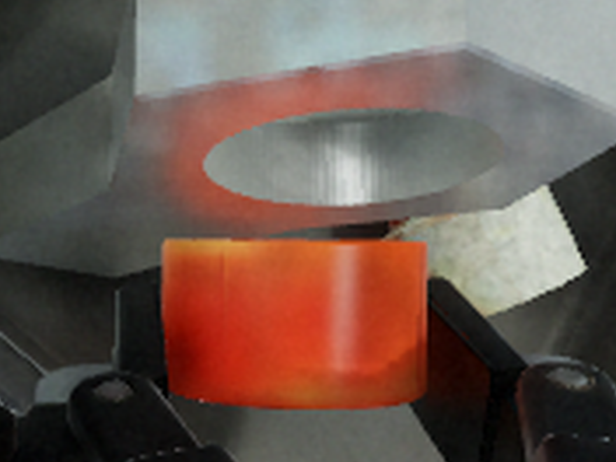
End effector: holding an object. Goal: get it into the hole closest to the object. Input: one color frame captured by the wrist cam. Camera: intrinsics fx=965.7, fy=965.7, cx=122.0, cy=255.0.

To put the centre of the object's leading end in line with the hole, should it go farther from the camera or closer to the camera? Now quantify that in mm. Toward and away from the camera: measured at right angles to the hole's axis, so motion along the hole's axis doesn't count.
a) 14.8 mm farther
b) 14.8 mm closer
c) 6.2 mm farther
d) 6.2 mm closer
b
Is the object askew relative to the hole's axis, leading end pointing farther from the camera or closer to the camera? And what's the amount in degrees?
Closer, 15°
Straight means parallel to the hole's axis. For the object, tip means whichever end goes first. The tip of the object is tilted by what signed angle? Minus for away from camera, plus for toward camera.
+15°
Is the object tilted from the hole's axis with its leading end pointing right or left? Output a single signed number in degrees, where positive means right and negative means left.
2
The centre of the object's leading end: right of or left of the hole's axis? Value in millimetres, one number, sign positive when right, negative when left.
-9.2
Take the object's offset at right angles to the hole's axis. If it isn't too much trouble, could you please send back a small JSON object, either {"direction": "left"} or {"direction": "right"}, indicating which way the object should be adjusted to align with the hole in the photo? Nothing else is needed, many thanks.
{"direction": "right"}
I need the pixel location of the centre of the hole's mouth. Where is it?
(349, 163)
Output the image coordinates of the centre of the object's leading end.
(292, 240)
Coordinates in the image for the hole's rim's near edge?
(352, 108)
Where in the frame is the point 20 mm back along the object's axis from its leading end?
(291, 360)
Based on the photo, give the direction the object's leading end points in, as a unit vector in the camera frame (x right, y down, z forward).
[0.01, -1.00, -0.02]
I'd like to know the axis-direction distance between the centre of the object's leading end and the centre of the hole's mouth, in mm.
7.9 mm
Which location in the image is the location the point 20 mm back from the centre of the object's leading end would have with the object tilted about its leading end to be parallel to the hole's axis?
(295, 360)
